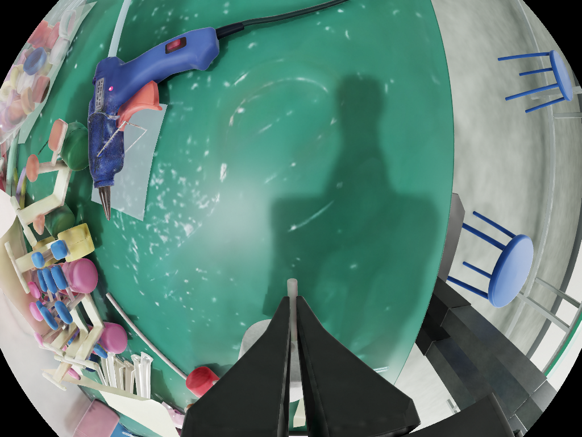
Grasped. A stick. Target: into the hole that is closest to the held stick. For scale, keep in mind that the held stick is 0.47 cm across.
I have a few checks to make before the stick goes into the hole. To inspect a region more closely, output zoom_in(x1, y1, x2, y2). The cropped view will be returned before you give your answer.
zoom_in(250, 290, 350, 390)
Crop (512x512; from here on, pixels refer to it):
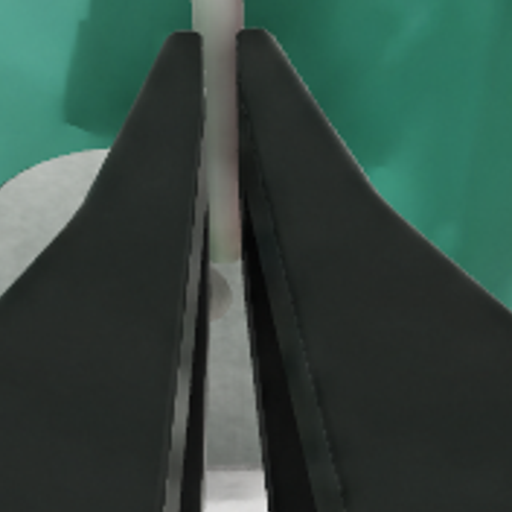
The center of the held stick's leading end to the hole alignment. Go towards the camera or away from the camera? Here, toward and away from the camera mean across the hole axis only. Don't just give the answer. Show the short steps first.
Leading end at (224, 251), hole at (185, 288)
Gap along the axis ≈ 8.7 mm
Pushed straight in, it lands at (202, 302)
Its miss has a component of 7.3 px towards the camera
Scale that way ≈ 6.08 px/mm
Offset = 7.3 / 6.08 = 1.2 mm
=> away
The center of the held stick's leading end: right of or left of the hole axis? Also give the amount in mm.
right, 2.4 mm
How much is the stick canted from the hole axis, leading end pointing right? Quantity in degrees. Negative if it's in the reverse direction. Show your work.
Leading end at (224, 251)
30 mm back along its center line: (217, 20)
If it were straight, that would be at (312, 29)
The difference has a component of 91.0 px left
At about 10.7 px/mm, that's 91.0 / 10.7 = 8.5 mm
Its rear end leans asin(8.5 / 30) = 16° that way, so its leading end points right
=> 16
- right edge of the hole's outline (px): (231, 305)
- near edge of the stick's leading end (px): (219, 266)
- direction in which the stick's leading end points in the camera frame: [0.03, 0.98, 0.22]
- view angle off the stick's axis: 46°
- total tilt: 17°
